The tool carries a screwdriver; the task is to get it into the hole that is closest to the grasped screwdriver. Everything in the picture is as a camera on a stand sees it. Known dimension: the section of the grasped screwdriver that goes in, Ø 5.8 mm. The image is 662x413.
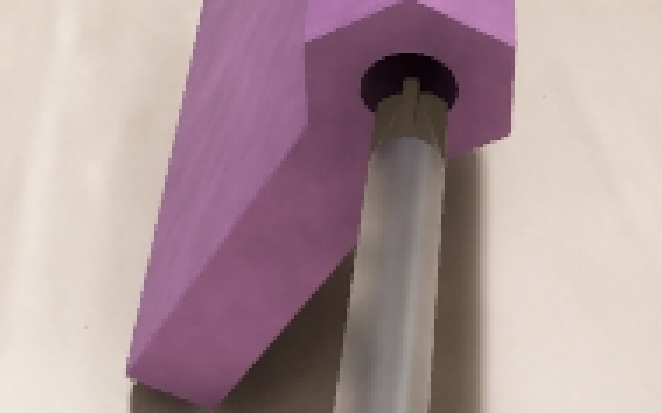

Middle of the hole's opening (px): (409, 90)
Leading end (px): (413, 98)
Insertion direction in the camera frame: [0.06, -0.62, 0.78]
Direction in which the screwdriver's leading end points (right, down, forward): [0.10, -0.47, 0.87]

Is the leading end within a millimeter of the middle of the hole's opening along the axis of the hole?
Yes
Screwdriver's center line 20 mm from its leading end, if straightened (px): (406, 285)
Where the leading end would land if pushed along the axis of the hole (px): (414, 91)

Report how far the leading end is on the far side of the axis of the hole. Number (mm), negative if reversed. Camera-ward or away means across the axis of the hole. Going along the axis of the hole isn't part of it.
0

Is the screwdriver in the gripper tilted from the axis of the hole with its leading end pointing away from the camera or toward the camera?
Away
